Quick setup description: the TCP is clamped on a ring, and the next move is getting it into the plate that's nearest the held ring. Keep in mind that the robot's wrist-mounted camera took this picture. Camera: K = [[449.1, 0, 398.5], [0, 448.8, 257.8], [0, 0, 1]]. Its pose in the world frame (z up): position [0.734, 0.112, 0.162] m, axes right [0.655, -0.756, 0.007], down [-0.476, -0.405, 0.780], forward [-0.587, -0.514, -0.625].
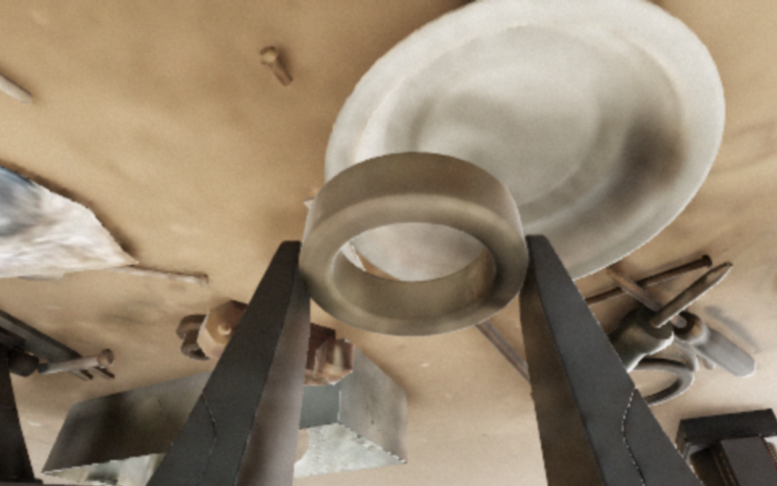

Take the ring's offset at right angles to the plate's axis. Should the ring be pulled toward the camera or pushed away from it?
pushed
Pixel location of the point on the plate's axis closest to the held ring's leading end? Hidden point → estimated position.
(527, 254)
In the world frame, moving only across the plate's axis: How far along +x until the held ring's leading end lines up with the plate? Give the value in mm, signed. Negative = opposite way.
13.1
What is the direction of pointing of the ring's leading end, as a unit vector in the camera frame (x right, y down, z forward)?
[0.00, -0.77, 0.63]
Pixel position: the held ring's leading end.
(412, 234)
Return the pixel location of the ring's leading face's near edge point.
(388, 151)
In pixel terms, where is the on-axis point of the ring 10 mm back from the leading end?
(412, 268)
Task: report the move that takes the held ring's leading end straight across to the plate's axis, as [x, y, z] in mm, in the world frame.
[13.1, -26.9, 0.0]
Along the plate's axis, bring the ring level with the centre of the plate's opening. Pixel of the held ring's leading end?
(410, 172)
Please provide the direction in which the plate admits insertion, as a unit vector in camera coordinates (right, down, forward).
[-0.01, -0.78, 0.63]
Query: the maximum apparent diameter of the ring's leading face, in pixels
211 px
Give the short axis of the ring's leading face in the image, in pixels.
144 px
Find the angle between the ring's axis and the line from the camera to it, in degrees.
48°
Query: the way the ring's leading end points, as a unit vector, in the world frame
[0.00, -0.01, -1.00]
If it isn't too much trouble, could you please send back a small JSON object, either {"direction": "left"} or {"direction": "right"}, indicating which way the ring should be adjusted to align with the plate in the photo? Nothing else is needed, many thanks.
{"direction": "right"}
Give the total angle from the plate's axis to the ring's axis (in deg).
1°
